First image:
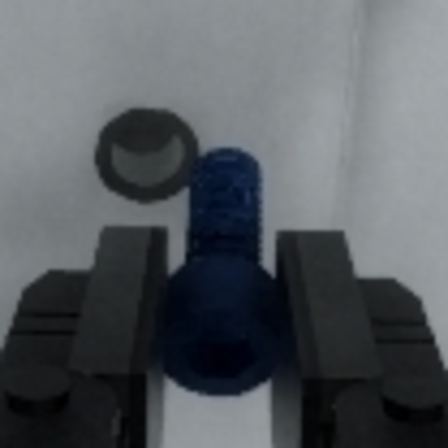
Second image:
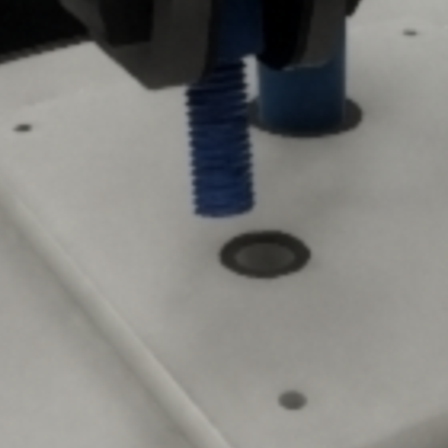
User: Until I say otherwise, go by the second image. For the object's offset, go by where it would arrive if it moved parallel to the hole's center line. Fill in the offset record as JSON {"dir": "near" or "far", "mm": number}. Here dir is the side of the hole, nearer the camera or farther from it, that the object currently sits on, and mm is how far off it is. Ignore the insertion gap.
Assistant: {"dir": "near", "mm": 7}
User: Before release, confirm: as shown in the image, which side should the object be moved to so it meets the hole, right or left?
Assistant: Right
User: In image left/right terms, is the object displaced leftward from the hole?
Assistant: Yes
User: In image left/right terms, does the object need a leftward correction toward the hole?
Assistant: No
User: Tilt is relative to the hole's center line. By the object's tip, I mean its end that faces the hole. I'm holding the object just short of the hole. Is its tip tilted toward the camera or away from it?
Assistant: Toward the camera.
